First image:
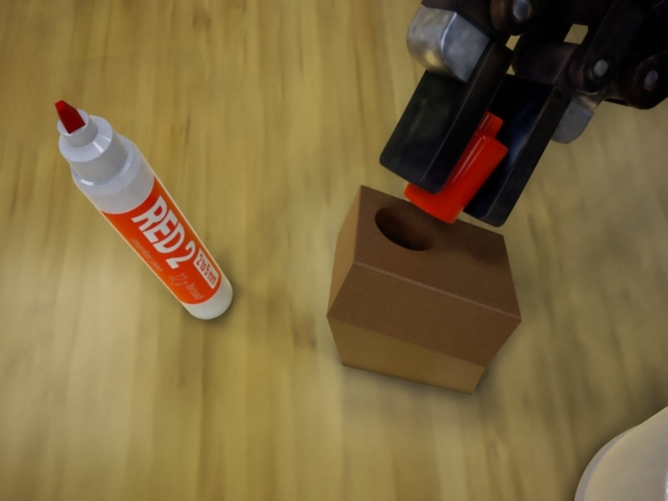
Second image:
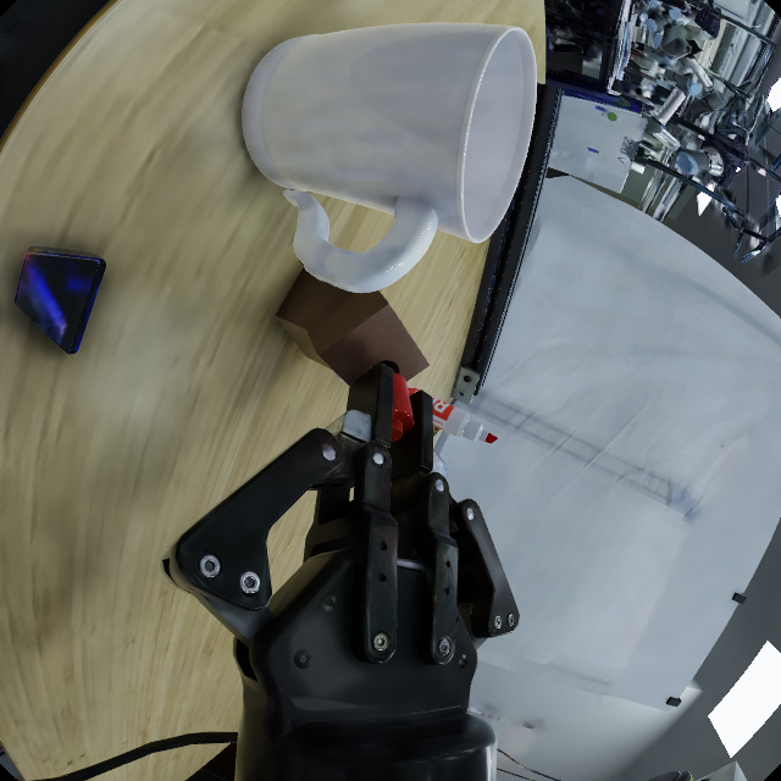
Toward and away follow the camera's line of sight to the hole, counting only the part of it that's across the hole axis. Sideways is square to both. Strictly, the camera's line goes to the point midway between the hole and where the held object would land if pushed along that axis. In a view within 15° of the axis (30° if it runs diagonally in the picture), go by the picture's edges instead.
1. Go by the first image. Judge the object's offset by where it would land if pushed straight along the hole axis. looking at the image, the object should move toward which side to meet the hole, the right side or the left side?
the left side
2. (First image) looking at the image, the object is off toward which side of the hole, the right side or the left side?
the right side
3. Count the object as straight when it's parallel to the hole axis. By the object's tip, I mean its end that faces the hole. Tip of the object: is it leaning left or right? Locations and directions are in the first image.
Left.
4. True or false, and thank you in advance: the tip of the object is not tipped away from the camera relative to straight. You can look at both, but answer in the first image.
True
